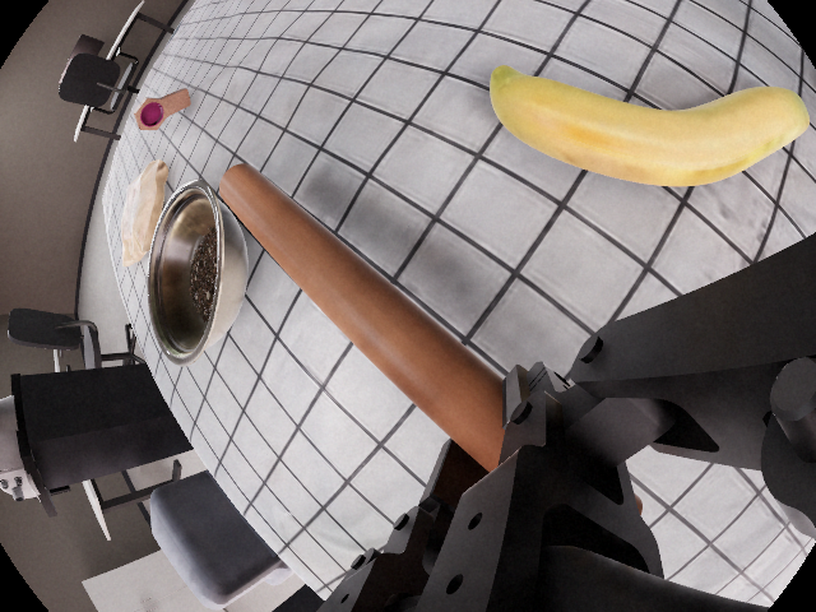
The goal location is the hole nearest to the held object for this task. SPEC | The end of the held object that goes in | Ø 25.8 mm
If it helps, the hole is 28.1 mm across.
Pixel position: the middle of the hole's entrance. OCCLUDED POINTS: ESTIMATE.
(152, 114)
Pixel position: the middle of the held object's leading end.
(238, 183)
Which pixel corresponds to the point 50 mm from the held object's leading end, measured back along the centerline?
(277, 221)
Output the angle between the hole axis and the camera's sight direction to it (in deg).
13 degrees
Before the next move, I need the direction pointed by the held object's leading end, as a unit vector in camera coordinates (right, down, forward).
[-0.71, -0.61, 0.36]
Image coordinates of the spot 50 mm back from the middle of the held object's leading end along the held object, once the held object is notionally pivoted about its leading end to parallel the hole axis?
(282, 216)
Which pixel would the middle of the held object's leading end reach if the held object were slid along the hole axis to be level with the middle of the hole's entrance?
(154, 119)
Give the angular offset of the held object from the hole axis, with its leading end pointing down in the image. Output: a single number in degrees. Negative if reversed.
-1
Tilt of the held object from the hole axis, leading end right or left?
right
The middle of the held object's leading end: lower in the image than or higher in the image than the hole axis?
lower
